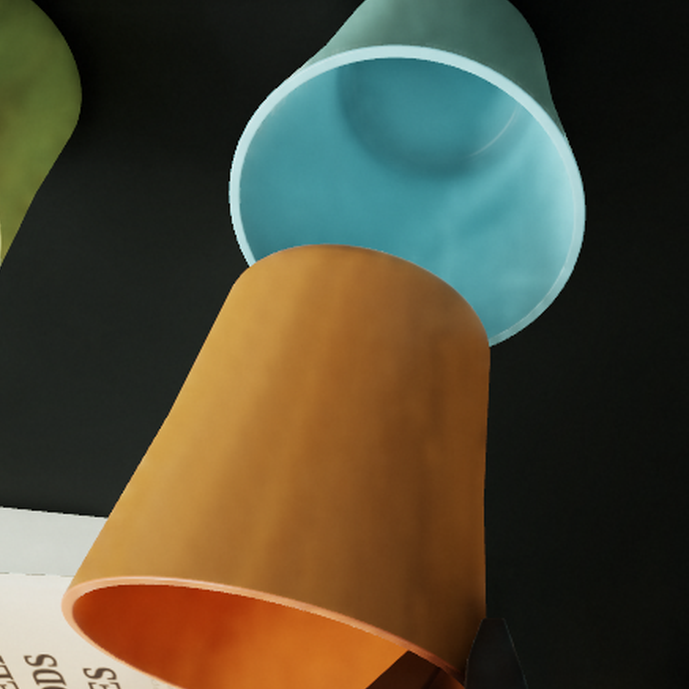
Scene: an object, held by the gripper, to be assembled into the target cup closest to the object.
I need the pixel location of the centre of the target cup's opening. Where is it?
[401, 222]

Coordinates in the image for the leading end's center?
[360, 323]

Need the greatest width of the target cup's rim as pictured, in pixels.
337

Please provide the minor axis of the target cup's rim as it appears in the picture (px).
291

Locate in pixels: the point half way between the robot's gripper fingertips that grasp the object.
[481, 632]

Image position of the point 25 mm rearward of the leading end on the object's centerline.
[336, 415]

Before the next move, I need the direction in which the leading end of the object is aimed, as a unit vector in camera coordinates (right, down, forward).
[0.22, -0.82, 0.54]

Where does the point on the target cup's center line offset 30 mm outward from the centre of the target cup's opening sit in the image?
[382, 300]

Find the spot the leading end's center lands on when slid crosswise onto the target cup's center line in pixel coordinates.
[394, 249]

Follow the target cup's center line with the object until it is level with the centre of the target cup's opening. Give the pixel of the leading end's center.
[368, 294]

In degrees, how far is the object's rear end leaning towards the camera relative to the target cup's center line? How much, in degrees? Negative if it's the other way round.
-16

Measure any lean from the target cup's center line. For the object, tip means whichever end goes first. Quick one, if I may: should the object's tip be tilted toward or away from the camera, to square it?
Away

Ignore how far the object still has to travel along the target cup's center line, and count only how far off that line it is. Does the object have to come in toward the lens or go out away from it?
in

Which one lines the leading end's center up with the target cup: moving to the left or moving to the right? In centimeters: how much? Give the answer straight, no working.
0.3 cm right

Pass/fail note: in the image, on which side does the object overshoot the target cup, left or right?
Left

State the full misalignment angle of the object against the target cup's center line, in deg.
16
